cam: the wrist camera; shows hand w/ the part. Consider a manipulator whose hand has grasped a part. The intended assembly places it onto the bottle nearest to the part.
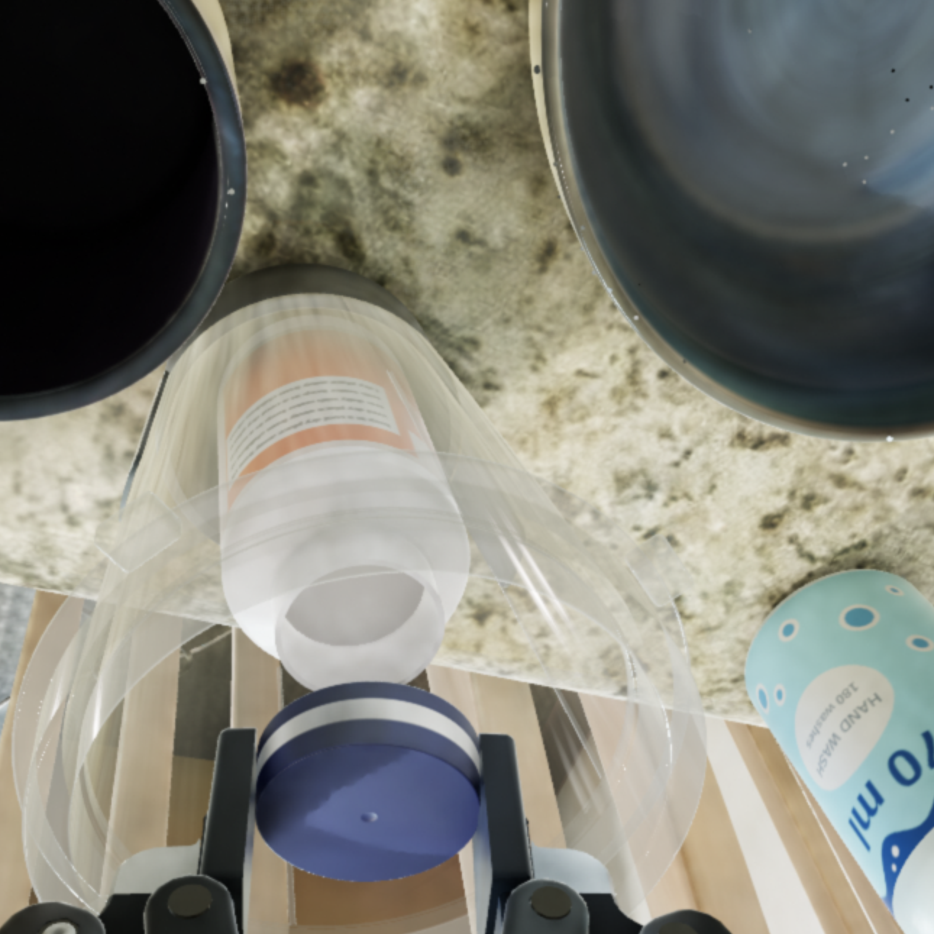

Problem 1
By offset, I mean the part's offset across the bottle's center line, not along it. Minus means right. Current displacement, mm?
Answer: 3 mm

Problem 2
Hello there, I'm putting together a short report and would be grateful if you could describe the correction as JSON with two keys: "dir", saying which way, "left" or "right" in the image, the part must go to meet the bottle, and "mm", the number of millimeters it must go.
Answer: {"dir": "right", "mm": 3}

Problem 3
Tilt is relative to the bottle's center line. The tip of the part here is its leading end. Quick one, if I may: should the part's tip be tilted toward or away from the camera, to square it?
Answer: Away

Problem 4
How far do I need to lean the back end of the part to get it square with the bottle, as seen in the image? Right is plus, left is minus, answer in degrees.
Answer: 9°

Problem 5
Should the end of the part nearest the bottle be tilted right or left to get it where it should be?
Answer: left

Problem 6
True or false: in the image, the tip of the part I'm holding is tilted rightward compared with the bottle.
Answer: True

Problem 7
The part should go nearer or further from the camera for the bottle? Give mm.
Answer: Nearer, 17 mm.
